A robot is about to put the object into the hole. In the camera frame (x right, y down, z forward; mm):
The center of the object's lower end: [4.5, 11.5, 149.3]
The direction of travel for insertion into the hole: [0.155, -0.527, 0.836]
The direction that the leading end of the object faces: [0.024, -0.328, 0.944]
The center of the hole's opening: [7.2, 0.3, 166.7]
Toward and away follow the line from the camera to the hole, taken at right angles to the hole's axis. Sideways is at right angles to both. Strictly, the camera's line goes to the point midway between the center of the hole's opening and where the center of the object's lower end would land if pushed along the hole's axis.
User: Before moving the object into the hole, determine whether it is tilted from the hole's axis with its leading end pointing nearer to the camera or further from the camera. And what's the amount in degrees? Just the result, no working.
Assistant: 14.2° further
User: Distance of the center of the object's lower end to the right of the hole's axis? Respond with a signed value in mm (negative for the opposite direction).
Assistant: 0.5
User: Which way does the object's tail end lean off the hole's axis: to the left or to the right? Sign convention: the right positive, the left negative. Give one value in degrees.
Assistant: 5.1
